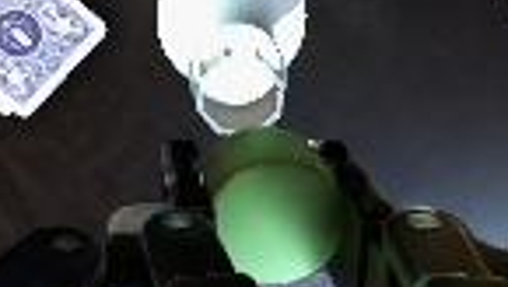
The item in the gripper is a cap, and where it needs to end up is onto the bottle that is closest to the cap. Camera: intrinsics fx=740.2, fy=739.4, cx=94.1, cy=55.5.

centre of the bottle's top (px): (239, 97)
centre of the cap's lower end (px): (259, 186)
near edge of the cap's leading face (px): (251, 126)
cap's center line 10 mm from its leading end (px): (268, 209)
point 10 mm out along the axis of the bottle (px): (241, 113)
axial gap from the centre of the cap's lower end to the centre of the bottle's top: 31.6 mm
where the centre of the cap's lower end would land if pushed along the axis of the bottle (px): (250, 123)
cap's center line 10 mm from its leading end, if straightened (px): (263, 211)
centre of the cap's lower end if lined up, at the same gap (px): (246, 155)

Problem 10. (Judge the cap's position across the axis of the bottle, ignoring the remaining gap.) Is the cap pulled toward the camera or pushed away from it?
pushed

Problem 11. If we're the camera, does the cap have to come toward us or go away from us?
toward us

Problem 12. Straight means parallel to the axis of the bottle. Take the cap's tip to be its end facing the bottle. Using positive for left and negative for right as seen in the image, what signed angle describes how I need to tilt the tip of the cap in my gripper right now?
-6.5°

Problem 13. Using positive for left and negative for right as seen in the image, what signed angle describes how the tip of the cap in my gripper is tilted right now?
6.5°
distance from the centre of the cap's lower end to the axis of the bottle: 7.7 mm
